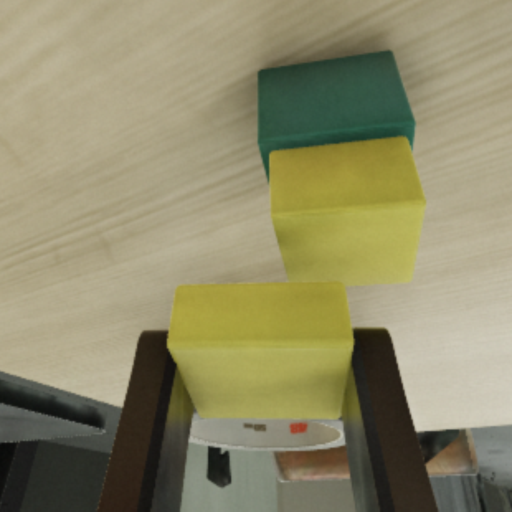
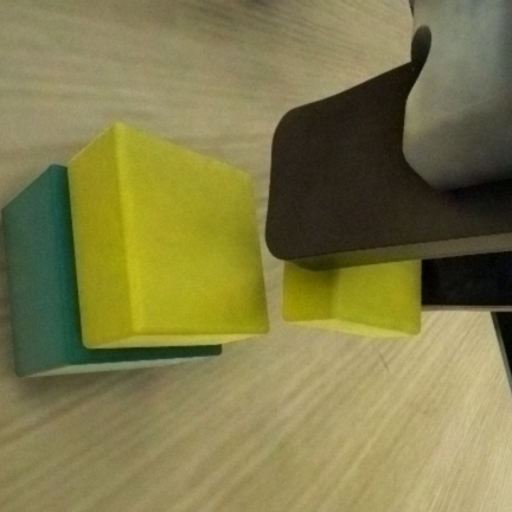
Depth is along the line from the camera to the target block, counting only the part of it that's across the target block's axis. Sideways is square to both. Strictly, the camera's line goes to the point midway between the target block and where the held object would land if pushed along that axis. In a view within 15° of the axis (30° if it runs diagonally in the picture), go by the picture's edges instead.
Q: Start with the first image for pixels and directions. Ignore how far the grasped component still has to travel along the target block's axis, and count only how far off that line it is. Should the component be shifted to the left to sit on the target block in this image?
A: No
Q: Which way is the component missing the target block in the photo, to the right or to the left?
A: It's missing it to the left.
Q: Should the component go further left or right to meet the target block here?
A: right
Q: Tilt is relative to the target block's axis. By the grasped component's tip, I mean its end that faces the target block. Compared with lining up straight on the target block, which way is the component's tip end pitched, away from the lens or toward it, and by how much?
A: Away from the lens, 6°
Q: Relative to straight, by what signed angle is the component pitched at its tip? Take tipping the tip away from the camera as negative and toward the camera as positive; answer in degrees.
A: -6°
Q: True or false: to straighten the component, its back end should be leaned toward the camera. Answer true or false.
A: false
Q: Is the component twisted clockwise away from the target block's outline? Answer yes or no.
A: Yes
